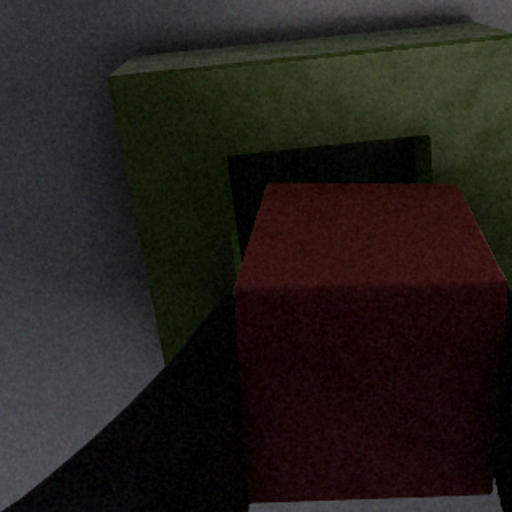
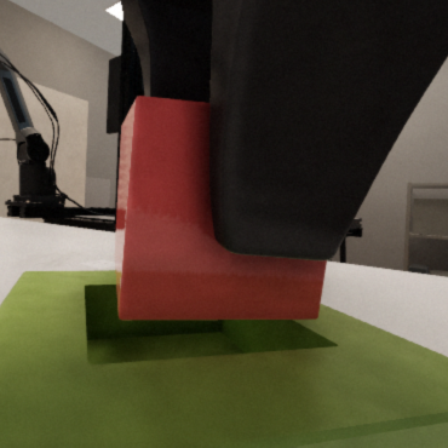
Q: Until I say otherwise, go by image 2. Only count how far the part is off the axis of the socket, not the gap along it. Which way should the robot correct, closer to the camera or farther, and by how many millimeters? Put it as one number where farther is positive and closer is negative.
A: -6.2 mm

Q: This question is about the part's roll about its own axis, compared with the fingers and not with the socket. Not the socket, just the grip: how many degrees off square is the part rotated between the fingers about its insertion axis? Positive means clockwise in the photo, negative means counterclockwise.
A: 3°

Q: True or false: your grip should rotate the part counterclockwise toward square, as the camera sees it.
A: True

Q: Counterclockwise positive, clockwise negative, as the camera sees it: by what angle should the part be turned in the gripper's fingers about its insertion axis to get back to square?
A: 3°

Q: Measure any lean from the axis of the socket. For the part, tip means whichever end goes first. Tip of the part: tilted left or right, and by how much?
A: Left by 3°

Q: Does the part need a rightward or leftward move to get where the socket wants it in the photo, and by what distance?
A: Leftward, 2.9 mm

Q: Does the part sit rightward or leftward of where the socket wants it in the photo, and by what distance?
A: Rightward, 2.9 mm

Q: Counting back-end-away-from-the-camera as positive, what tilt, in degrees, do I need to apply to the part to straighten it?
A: 7 degrees

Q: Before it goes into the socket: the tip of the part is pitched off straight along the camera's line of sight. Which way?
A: Away from the lens

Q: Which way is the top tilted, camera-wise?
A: Toward the camera.

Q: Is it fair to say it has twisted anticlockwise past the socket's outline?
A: No

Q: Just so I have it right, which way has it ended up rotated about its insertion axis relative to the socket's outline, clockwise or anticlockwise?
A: Clockwise
